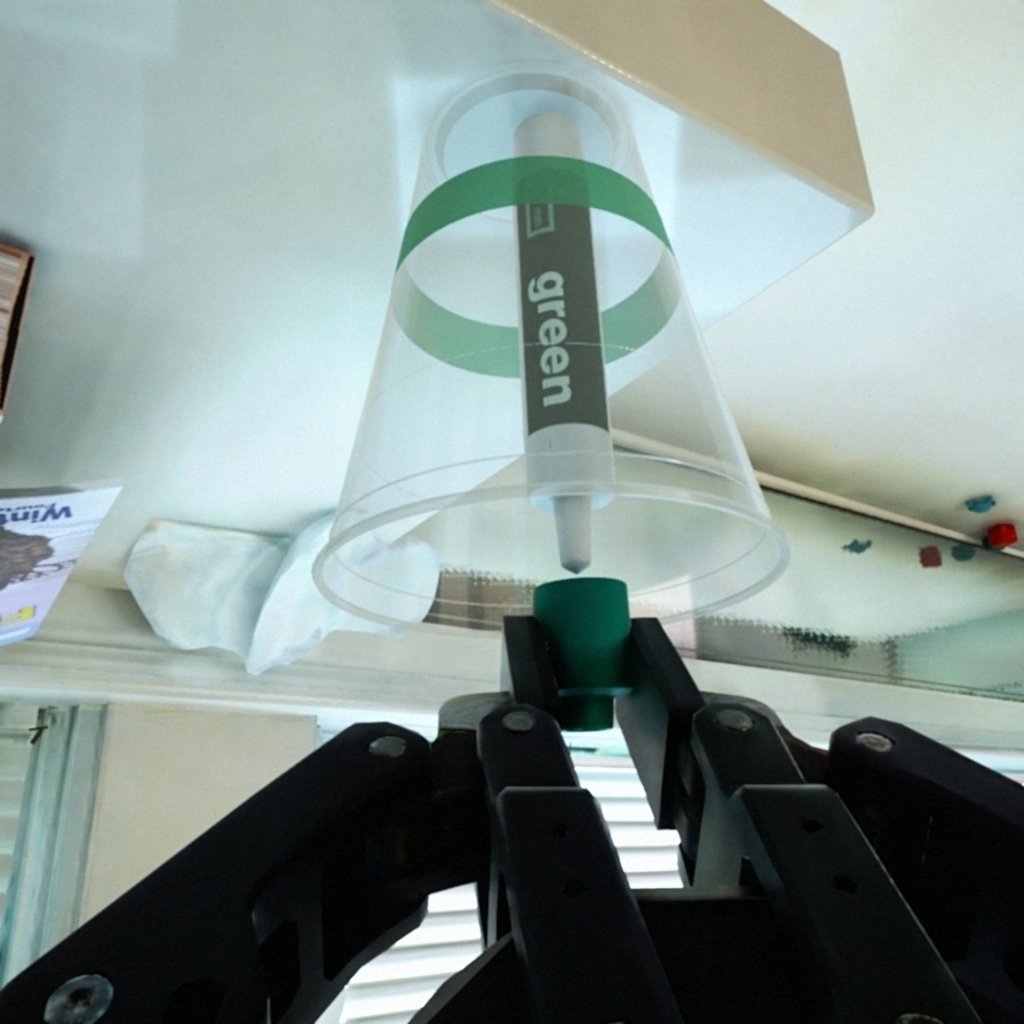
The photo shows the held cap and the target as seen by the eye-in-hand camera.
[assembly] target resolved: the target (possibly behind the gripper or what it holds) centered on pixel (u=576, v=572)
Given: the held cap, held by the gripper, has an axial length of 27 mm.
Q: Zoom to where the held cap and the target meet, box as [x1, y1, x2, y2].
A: [450, 490, 680, 720]
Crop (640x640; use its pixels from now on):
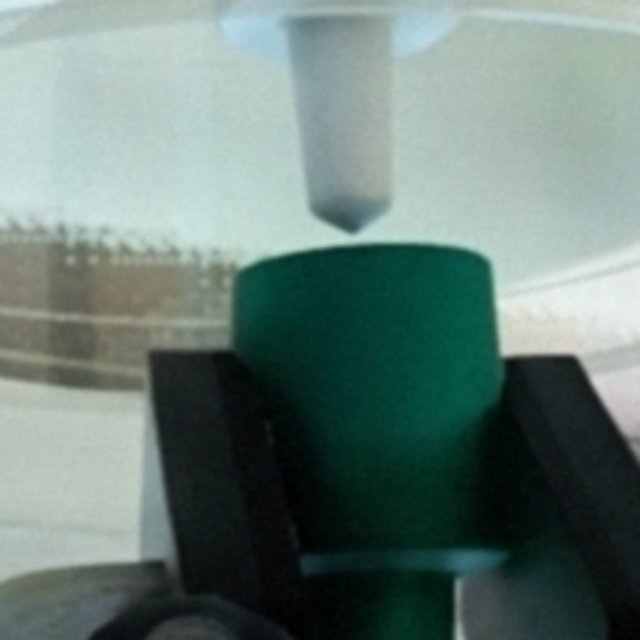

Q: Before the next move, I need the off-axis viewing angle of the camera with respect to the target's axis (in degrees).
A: 72°

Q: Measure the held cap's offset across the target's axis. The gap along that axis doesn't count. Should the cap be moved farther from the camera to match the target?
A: No

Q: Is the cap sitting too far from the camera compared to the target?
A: Yes

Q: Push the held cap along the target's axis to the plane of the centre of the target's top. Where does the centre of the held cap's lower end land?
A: (357, 235)

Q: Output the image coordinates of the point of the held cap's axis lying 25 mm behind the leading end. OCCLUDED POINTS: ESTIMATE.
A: (373, 635)

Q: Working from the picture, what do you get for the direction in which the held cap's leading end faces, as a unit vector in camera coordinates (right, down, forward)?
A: [-0.01, -0.95, 0.31]

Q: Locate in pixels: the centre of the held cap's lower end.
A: (360, 266)

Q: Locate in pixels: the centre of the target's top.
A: (351, 228)

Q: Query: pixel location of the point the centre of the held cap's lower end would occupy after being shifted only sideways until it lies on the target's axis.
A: (353, 259)

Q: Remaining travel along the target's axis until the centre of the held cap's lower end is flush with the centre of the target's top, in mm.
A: 2.3 mm

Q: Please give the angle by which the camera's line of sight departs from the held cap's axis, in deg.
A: 77°

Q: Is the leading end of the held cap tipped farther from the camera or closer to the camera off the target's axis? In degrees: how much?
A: closer, 4°

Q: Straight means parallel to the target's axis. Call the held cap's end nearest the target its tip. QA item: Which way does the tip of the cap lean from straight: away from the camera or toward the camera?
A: The tip leans 4° toward the camera.
